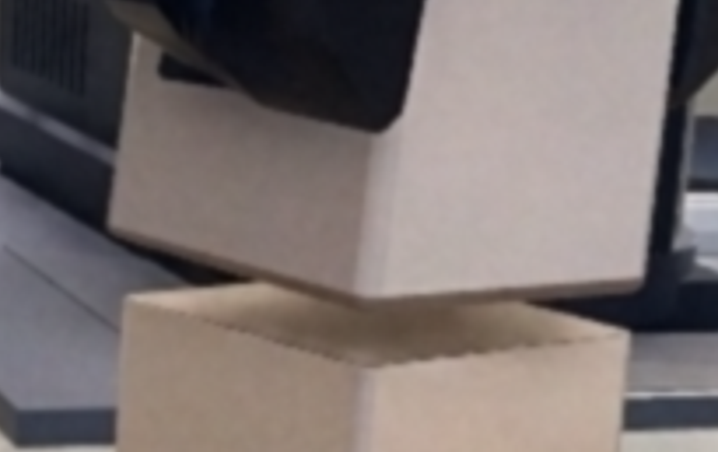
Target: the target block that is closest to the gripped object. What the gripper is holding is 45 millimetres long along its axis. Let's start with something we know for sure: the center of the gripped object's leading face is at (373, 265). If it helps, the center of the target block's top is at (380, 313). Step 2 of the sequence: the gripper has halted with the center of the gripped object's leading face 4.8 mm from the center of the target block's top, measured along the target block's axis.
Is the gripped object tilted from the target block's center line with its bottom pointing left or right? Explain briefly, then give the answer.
Bottom at (373, 265)
10 mm back along its center line: (386, 136)
If it were straight, that would be at (382, 136)
The difference has a component of 4.1 px right
At about 13.07 px/mm, that's 4.1 / 13.07 = 0.3 mm
Its rear end leans asin(0.3 / 10) = 2° that way, so its bottom points left
So: Left
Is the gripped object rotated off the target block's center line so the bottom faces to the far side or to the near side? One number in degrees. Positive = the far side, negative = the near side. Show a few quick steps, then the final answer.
If it were straight, the gripped object would be seen about 80° from end-on
It's seen about 80° from end-on
Its rear end leans 80 - 80 = 0°
So: 0
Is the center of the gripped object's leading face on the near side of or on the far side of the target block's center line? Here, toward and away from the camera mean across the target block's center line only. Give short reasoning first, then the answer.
Bottom at (373, 265), target block at (380, 313)
Gap along the axis ≈ 4.8 mm
Pushed straight on, it lands at (369, 325)
Its miss has a component of 13.3 px to the near side
Scale that way ≈ 2.46 px/mm
Offset = 13.3 / 2.46 = 5.4 mm
So: Near side
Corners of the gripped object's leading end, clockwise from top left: (101, 235), (388, 220), (649, 294), (357, 319)
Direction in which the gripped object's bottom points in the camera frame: [-0.10, 0.96, 0.28]
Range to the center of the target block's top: 21.5 cm
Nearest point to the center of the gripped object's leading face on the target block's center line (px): (385, 254)
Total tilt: 2°
